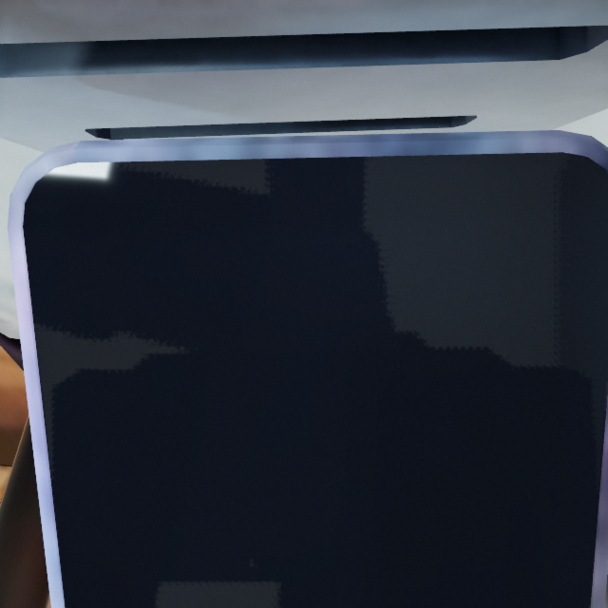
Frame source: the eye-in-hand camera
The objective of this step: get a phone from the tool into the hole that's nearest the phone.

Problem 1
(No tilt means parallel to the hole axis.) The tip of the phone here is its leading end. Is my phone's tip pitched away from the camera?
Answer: No.
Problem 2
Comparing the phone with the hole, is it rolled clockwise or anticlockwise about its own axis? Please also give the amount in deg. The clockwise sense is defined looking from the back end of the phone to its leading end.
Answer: 3 deg anticlockwise
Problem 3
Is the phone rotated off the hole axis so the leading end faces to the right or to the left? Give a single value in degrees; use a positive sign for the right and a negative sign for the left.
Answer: 1
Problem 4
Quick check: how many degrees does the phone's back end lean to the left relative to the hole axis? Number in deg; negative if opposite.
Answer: 1
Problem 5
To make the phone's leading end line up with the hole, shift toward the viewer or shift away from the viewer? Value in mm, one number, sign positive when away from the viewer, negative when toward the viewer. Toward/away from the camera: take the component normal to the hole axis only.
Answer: 0.1
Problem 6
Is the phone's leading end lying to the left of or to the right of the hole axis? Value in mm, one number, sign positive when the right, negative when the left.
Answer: 3.9
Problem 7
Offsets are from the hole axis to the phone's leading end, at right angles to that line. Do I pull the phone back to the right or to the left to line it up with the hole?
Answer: left
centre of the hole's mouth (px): x=283, y=53
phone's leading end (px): x=318, y=136
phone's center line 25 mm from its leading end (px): x=321, y=331
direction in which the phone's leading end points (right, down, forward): [-0.02, -0.98, -0.20]
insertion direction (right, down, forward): [-0.04, -0.99, -0.11]
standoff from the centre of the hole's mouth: 10.2 mm
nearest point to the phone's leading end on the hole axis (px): x=286, y=138
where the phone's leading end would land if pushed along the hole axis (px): x=314, y=51
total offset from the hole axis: 3.9 mm
